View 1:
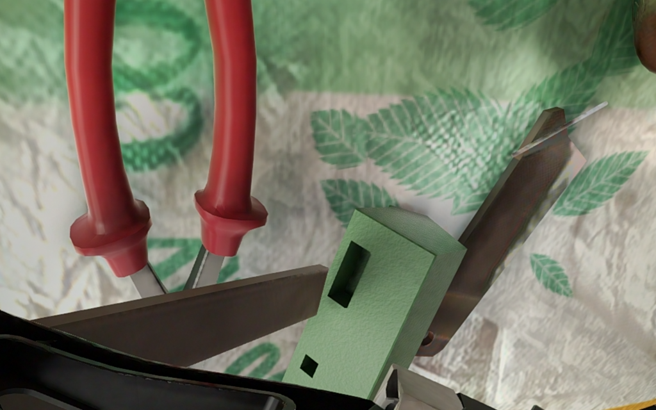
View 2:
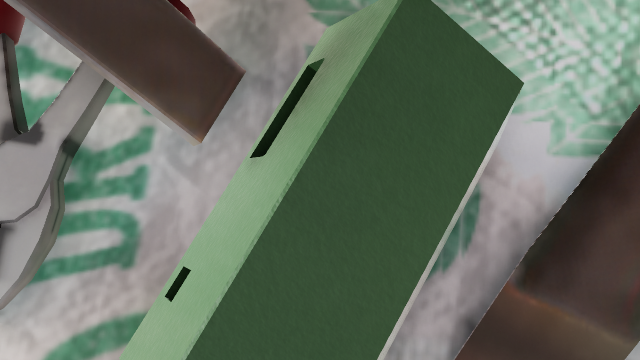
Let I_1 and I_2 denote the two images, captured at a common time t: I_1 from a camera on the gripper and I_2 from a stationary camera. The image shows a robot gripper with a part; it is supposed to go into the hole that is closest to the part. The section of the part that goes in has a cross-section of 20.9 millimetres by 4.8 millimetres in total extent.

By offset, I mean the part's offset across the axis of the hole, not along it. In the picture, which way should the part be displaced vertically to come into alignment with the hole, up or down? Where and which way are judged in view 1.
Up
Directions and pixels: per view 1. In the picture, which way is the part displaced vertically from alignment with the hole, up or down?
Down
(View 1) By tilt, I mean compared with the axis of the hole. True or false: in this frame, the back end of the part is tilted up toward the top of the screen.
False
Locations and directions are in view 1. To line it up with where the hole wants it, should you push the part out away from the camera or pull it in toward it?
Pull in
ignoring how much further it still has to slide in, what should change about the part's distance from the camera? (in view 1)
make it closer
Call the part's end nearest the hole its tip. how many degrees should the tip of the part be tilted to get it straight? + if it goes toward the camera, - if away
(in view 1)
+6°
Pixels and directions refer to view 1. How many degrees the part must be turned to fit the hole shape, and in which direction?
10° clockwise
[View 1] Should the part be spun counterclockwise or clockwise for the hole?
Clockwise
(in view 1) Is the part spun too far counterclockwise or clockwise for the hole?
Counterclockwise
